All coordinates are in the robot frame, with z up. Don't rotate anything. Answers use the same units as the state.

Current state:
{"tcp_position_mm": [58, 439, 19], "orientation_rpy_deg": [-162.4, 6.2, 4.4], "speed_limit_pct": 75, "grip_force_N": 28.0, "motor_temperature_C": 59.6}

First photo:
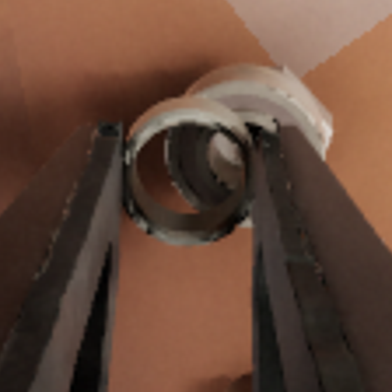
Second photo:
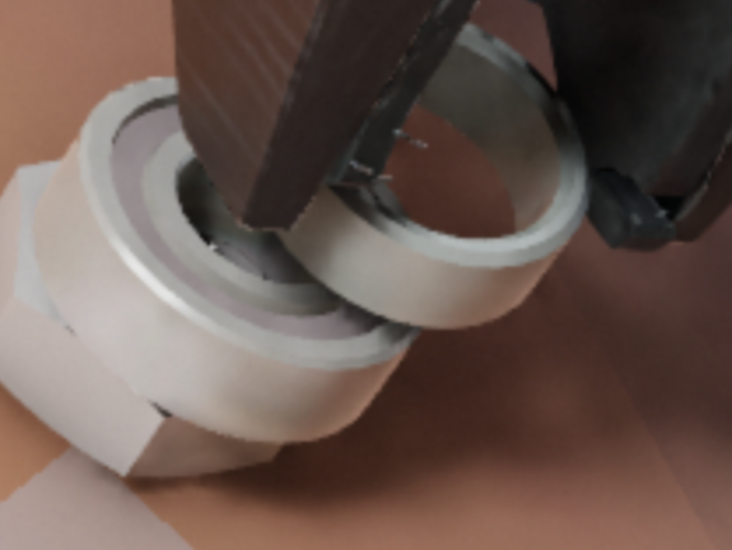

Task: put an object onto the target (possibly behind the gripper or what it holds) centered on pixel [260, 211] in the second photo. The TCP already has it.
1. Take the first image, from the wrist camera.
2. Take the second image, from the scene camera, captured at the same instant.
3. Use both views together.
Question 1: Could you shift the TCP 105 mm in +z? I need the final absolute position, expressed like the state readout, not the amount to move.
[58, 439, 124]
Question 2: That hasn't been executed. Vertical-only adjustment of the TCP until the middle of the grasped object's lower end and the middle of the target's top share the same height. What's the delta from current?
[0, 0, -3]
